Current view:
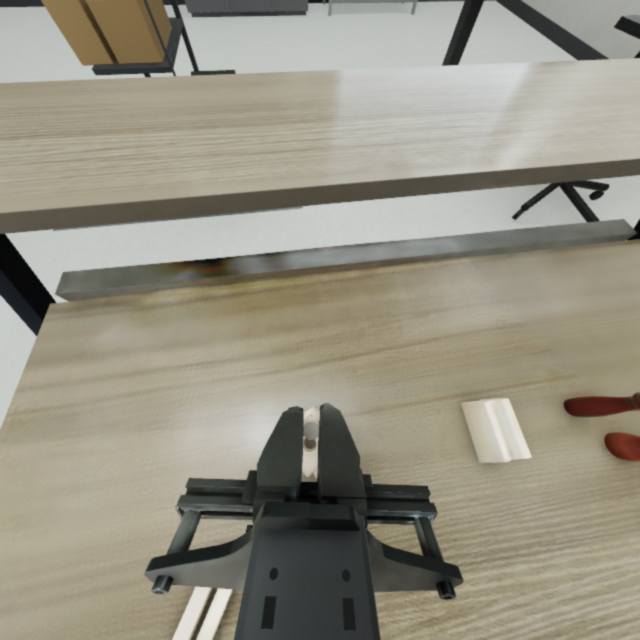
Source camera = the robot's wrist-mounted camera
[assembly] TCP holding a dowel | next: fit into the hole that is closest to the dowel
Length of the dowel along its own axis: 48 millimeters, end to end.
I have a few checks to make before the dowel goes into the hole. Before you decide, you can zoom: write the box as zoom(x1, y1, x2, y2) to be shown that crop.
zoom(240, 360, 340, 460)
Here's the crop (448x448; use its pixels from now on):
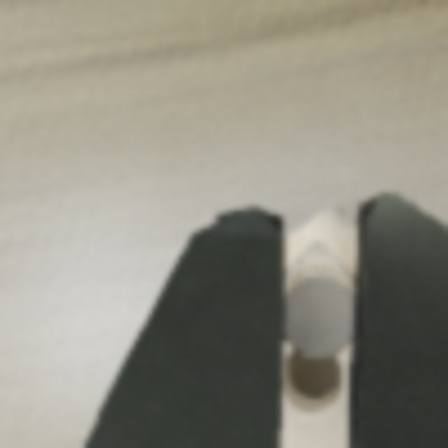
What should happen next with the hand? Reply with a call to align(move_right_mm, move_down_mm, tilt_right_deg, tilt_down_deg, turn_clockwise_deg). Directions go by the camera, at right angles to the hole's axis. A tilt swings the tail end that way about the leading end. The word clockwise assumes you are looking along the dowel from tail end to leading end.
align(-0.8, 11.9, -1, -3, 0)
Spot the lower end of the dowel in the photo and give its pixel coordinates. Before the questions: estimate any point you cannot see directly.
(318, 293)
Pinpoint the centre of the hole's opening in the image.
(311, 376)
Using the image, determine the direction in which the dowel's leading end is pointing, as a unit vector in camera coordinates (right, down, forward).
[-0.04, 0.37, 0.93]
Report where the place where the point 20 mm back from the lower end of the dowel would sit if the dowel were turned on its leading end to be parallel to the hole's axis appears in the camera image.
(316, 293)
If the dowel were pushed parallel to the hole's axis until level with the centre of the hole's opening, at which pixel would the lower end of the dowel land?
(318, 293)
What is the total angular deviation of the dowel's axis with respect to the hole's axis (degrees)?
3
